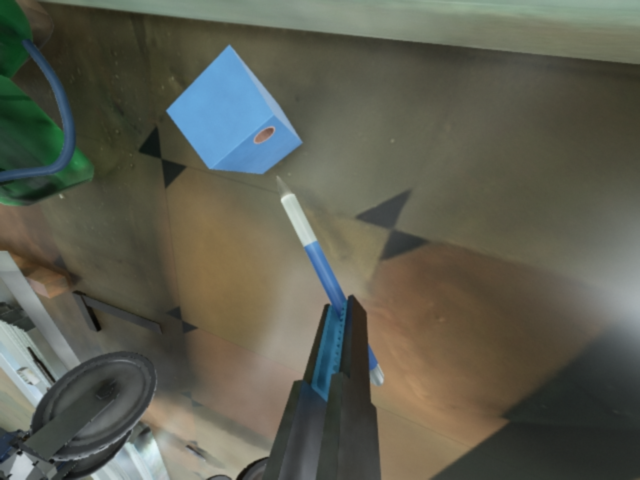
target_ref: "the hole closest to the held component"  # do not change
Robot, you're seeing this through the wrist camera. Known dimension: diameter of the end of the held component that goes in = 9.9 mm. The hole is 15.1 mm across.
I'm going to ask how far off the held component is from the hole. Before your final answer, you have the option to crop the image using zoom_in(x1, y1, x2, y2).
zoom_in(190, 90, 320, 220)
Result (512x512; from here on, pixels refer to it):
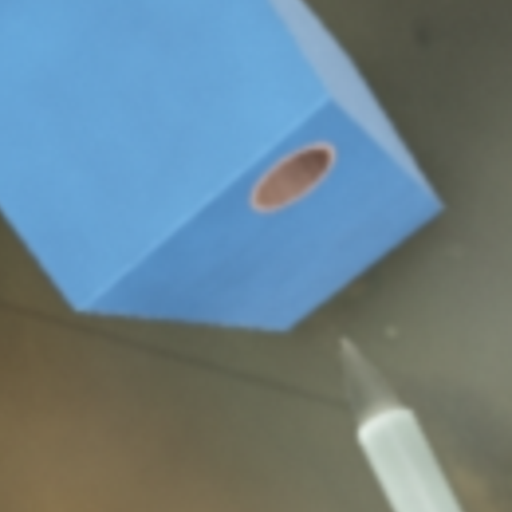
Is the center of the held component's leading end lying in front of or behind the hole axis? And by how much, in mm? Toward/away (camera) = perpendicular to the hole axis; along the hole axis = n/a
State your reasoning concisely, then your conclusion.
Leading end at (342, 339), hole at (293, 178)
Gap along the axis ≈ 27.1 mm
Pushed straight in, it lands at (246, 198)
Its miss has a component of 10.7 px toward the viewer
Scale that way ≈ 2.43 px/mm
Offset = 10.7 / 2.43 = 4.4 mm
=> in front, 4.4 mm
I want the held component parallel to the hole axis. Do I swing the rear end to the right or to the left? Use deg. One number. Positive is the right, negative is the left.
7
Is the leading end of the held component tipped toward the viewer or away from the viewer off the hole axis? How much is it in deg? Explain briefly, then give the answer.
If it were straight, the held component would be seen about 79° from end-on
It's seen about 64° from end-on
Its rear end leans 79 - 64 = 15° toward the viewer, so its leading end points away from the viewer
=> away, 15°
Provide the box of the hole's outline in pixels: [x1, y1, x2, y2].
[255, 148, 330, 207]
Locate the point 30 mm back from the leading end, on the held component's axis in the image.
(417, 491)
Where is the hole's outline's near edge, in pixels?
(284, 162)
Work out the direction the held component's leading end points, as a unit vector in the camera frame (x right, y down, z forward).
[-0.45, -0.89, 0.08]
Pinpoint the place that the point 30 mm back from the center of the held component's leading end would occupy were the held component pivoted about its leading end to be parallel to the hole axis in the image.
(440, 484)
